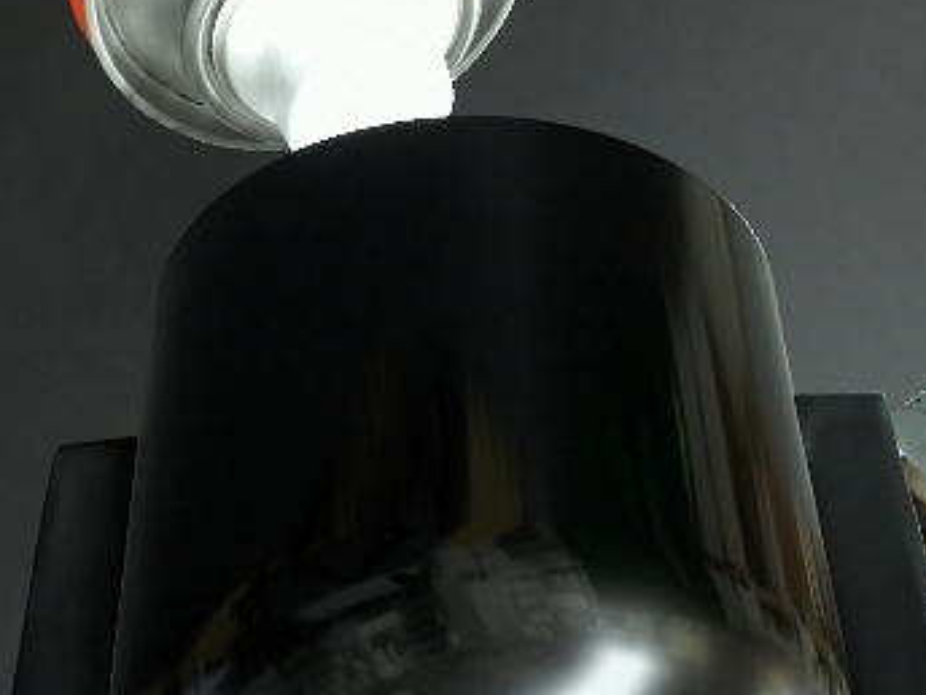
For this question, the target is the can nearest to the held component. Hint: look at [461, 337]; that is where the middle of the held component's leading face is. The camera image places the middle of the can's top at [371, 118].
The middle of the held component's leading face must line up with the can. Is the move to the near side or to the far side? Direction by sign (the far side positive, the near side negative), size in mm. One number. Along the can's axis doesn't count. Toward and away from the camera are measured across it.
0.1

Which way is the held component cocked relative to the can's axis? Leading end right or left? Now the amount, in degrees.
Right, 16°

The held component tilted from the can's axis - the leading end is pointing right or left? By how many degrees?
Right, 16°

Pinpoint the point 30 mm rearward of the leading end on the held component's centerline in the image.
[475, 663]

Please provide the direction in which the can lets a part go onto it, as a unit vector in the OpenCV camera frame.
[-0.27, -0.68, 0.69]

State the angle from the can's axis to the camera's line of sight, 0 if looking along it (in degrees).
45°

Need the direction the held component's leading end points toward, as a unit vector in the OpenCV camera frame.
[0.01, -0.72, 0.70]

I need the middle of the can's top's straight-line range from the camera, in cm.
15.3 cm

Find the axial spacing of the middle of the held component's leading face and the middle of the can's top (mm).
28.9 mm

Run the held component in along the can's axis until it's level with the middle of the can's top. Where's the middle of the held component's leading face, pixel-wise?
[370, 118]

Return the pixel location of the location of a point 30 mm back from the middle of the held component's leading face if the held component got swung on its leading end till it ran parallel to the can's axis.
[589, 646]
